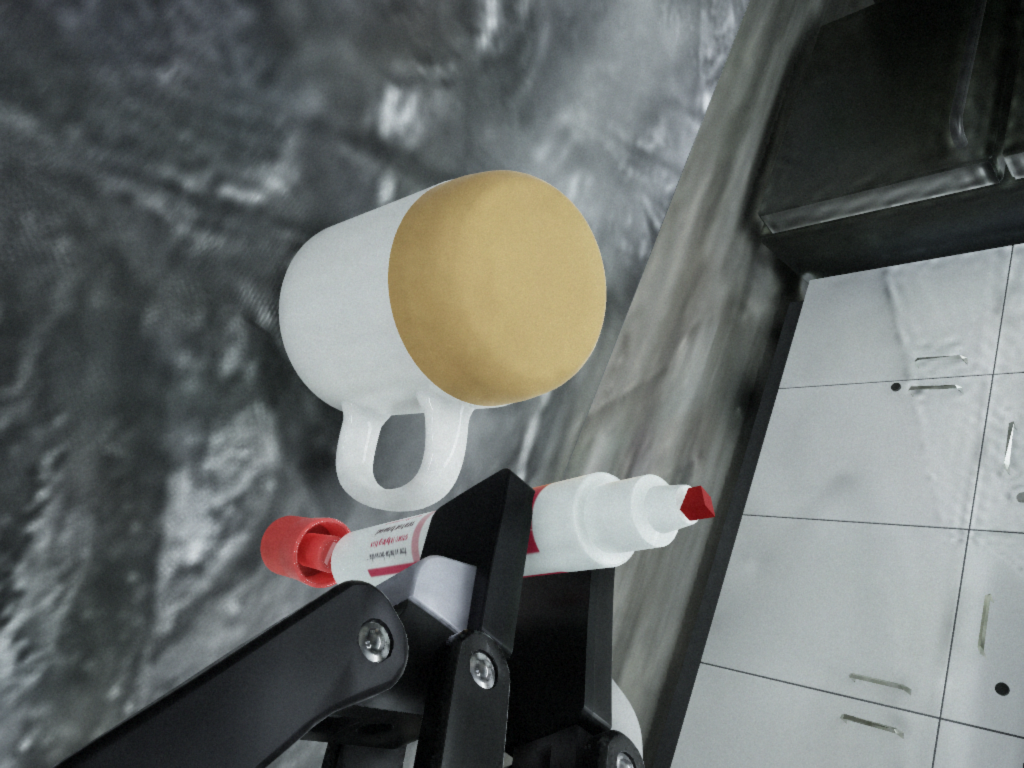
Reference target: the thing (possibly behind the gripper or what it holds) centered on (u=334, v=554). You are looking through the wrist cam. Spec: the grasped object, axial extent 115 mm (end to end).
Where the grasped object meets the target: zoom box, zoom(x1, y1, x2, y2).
zoom(290, 490, 420, 620)
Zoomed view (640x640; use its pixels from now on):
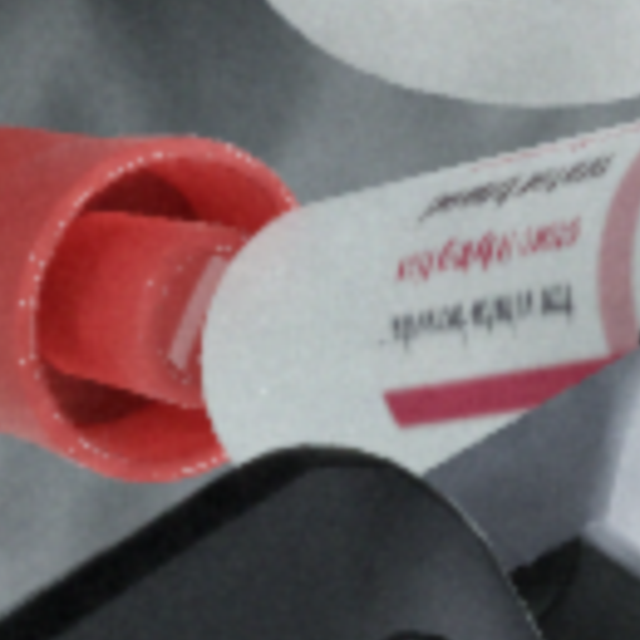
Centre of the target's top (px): [218, 318]
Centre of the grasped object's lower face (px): [339, 359]
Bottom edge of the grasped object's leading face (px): [313, 519]
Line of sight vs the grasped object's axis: 29 degrees
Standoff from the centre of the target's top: 4.1 mm
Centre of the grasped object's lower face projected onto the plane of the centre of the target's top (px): [300, 351]
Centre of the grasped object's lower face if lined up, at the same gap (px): [256, 326]
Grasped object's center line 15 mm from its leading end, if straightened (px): [492, 391]
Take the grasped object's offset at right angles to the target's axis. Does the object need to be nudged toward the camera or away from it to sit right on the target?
Toward it
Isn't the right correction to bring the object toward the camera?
Yes
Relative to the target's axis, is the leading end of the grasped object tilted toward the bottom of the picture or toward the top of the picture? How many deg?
10 degrees down
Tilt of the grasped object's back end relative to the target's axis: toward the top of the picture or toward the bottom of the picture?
Up
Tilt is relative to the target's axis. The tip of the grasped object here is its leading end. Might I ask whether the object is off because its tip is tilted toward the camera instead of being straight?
No
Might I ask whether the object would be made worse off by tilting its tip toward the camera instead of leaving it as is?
No
